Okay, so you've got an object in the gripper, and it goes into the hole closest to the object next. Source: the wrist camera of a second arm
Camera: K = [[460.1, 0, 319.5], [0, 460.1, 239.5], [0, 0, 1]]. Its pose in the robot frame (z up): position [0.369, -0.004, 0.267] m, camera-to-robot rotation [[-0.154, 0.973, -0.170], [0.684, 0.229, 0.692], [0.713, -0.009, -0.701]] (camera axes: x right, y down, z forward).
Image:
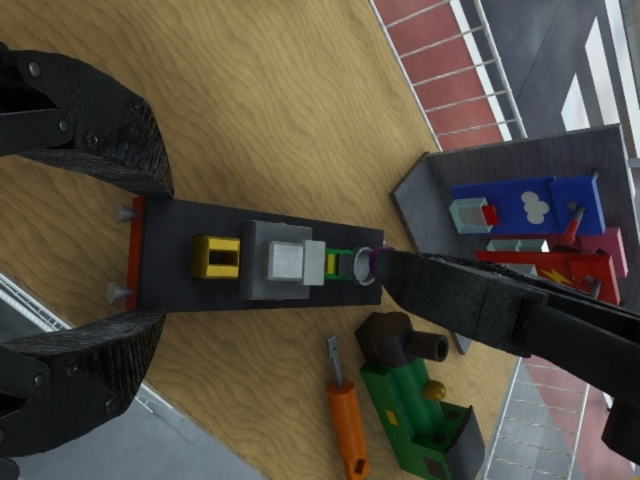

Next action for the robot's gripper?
Move the object 2.5 mm toward the bottom of the picture and 2.2 mm to the near side. Then push it straight in.
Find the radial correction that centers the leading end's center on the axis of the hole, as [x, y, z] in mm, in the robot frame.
[2.8, -1.8, 0.0]
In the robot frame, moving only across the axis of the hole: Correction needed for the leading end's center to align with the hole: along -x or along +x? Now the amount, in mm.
2.8 mm +x
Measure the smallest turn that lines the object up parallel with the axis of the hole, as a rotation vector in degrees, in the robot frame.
[-1, 0, 0]
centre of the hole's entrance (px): (366, 266)
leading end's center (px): (377, 262)
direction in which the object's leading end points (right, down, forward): [-0.70, 0.02, 0.72]
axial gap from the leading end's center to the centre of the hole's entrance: 6.8 mm
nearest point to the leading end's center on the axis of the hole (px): (375, 266)
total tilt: 1°
